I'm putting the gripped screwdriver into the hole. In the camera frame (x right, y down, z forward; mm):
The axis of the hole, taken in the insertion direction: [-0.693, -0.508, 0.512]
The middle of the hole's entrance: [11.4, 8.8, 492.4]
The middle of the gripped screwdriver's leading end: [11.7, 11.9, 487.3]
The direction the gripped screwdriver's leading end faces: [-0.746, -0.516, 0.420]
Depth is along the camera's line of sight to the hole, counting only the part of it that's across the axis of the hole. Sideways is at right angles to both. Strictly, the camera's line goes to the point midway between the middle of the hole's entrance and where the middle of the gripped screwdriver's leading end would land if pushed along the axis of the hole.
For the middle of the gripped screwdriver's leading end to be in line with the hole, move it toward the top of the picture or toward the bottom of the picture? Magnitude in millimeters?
2.4 mm up

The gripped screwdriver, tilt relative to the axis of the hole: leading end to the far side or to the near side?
near side

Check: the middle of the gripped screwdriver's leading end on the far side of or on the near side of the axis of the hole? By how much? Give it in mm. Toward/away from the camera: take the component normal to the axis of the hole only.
3.4 mm to the near side
